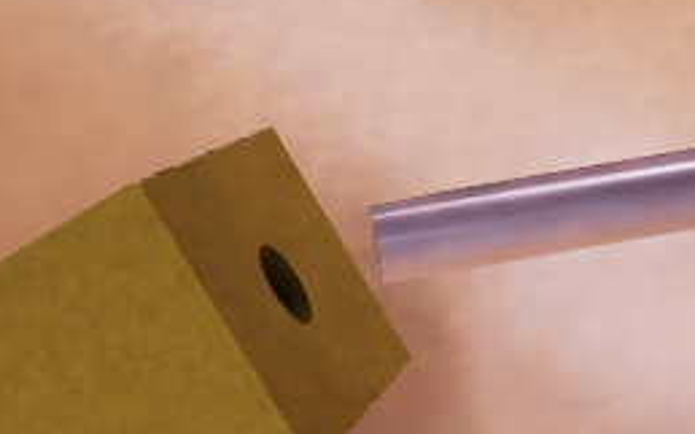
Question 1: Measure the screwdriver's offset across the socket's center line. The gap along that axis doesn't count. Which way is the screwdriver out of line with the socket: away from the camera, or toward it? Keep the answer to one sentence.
It is out of line toward the camera.
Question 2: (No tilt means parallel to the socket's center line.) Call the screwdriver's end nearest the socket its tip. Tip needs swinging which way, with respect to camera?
Away from the camera.
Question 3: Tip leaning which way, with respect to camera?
Toward the camera.
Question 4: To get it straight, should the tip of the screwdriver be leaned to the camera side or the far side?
Lean it 18° to the far side.
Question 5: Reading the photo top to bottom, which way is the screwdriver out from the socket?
Toward the bottom
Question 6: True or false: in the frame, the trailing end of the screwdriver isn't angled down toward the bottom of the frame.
False
